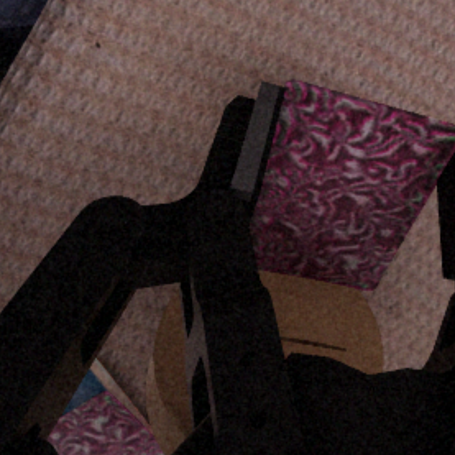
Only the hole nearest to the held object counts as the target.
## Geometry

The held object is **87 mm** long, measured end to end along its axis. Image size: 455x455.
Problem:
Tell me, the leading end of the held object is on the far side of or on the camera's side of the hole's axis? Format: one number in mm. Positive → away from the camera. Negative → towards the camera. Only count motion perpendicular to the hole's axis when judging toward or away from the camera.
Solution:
5
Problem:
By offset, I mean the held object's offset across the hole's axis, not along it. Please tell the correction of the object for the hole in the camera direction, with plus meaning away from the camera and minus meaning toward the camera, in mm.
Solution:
-5 mm
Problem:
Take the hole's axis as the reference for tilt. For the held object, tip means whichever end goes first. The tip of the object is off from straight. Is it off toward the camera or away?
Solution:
away
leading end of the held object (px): (303, 277)
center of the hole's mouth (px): (278, 337)
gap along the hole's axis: 33 mm
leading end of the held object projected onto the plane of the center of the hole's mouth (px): (281, 327)
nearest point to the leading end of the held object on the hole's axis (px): (300, 287)
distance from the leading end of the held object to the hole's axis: 5 mm
